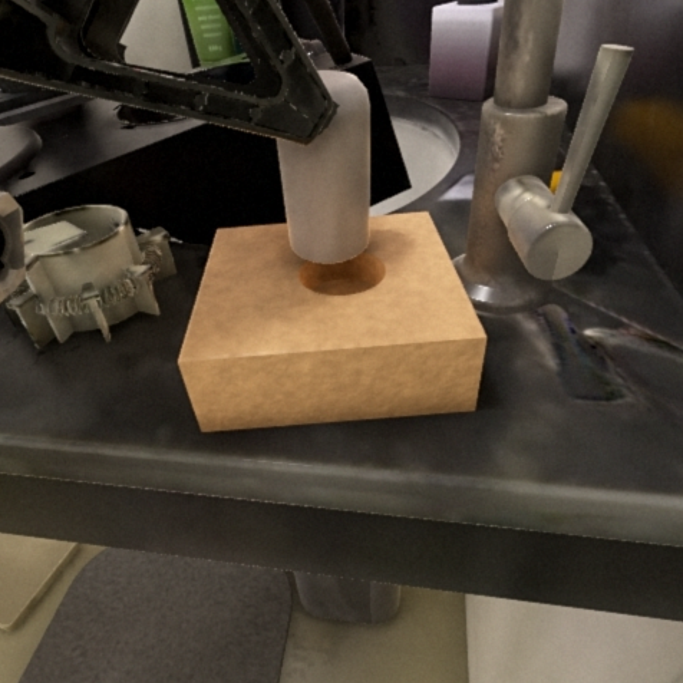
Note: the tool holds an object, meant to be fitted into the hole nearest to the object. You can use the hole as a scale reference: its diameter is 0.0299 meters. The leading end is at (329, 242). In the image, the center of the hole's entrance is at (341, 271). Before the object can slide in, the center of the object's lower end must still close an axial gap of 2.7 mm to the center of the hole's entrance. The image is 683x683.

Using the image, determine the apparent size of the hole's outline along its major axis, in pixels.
88
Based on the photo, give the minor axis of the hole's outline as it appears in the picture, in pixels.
45
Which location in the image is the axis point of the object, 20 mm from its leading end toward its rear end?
(326, 191)
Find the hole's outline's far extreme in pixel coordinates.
(340, 250)
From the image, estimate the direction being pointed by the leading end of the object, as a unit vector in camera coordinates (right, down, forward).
[0.06, 0.70, 0.71]
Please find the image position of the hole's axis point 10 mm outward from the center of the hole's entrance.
(340, 245)
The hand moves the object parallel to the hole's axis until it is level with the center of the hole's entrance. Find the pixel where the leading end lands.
(330, 249)
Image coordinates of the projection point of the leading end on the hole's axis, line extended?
(341, 264)
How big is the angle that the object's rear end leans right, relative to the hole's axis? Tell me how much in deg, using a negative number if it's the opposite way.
1
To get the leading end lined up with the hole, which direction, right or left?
right
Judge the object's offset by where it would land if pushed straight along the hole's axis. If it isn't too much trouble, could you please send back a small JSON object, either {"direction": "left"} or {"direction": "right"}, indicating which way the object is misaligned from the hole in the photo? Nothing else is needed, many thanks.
{"direction": "left"}
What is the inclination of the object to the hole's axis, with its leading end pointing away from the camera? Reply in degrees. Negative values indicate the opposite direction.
6
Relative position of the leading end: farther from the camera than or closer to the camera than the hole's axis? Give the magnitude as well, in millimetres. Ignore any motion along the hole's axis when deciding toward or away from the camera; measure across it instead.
17 mm farther
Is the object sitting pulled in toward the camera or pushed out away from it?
Pushed out away from the camera, 17 mm.
